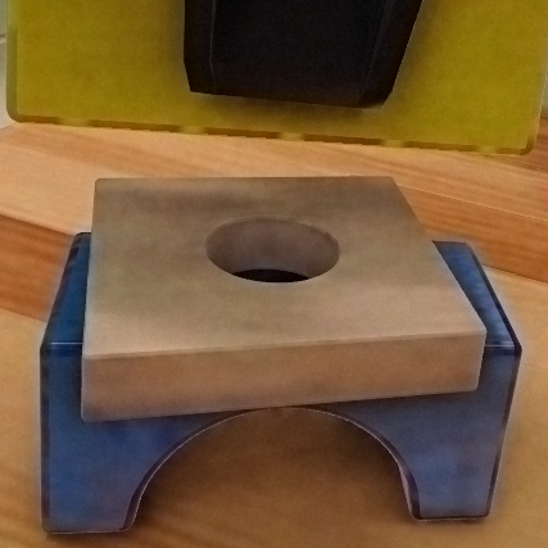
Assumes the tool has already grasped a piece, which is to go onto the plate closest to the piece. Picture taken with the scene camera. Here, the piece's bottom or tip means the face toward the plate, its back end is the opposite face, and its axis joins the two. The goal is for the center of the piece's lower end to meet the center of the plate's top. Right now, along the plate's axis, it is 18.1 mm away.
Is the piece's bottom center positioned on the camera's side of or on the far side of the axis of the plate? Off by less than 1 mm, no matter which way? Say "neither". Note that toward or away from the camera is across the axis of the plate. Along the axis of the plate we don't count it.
far side
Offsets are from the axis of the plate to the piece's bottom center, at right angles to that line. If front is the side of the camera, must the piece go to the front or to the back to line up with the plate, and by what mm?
To the front, 4.2 mm.
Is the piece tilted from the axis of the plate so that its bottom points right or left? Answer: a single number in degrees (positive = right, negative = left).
-0.6
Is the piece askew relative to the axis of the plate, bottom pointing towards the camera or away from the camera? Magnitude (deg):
towards, 1.2°
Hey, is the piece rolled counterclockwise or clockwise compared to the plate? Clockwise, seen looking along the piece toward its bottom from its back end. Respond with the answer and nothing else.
clockwise
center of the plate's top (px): (270, 245)
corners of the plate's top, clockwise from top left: (90, 175), (393, 173), (492, 331), (79, 355)
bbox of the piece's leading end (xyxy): [3, 54, 536, 162]
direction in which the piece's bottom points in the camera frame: [-0.12, 0.95, 0.30]
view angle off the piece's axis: 70.9°
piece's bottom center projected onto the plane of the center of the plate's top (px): (269, 230)
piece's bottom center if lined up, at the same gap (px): (280, 116)
